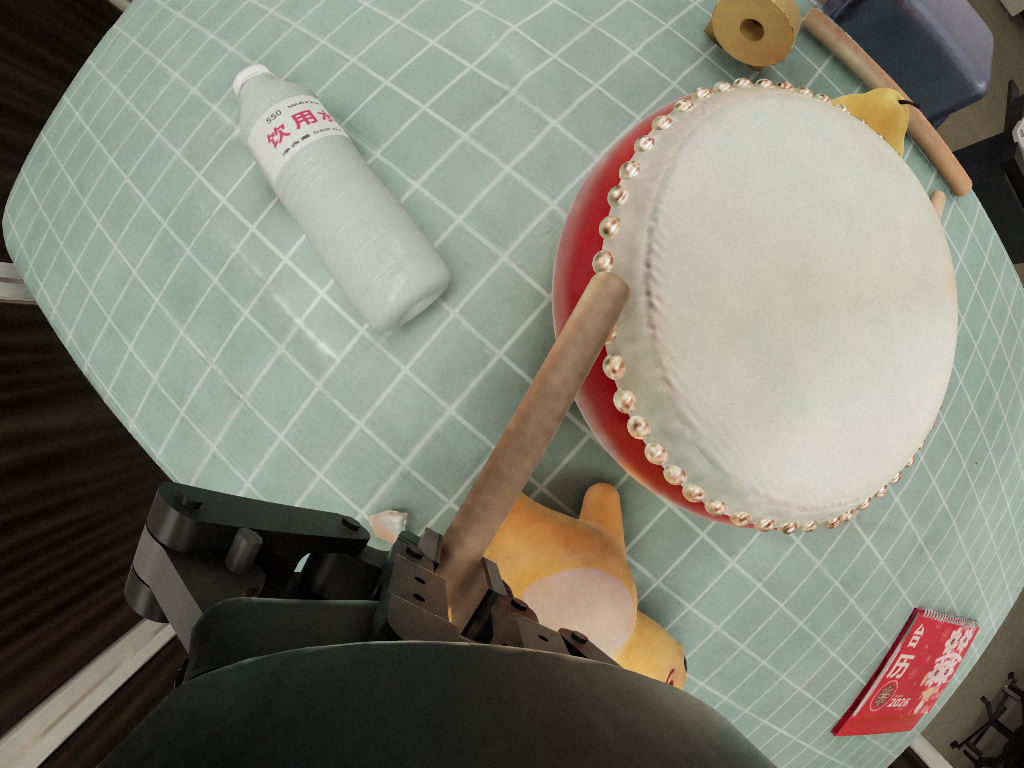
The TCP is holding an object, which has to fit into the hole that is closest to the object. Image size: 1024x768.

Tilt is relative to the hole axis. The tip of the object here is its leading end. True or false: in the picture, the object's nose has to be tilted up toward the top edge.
False

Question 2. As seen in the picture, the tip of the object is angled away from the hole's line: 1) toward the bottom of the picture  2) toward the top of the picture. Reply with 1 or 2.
2

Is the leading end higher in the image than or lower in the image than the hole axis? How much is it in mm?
1 mm lower

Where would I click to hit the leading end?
(615, 279)

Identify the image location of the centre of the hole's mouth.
(752, 30)

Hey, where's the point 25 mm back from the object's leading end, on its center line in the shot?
(583, 337)

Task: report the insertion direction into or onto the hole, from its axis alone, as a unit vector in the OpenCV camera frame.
[0.54, -0.81, 0.23]

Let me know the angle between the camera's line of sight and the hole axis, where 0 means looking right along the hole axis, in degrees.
24

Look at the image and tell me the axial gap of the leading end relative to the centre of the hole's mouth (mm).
243

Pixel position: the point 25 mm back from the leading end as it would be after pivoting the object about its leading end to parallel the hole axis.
(581, 332)

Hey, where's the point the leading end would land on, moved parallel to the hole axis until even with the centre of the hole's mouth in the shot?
(762, 36)

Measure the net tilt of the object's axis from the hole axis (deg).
10
